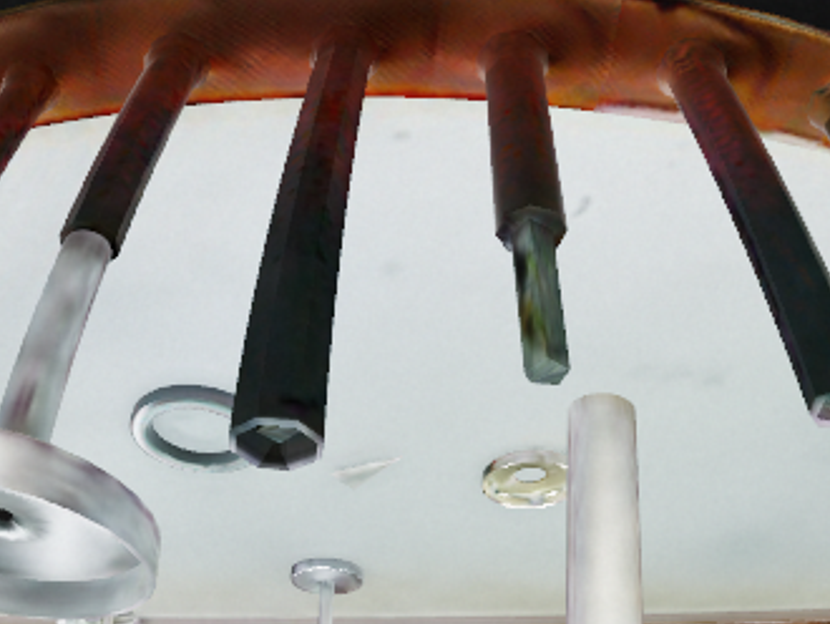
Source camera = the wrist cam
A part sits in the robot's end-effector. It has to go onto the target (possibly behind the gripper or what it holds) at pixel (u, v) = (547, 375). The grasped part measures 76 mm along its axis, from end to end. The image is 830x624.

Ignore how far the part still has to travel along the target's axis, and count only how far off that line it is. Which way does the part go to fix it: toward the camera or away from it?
Away from the camera, 1.6 mm.

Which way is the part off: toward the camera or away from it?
Toward the camera, 1.6 mm.

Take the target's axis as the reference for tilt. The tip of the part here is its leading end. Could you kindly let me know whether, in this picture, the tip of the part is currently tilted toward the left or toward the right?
The tip is tilted toward the right.

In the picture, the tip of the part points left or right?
right

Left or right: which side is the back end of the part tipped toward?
Left

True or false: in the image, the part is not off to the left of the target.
True

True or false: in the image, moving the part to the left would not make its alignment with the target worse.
True

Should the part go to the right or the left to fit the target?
It should go to the left.
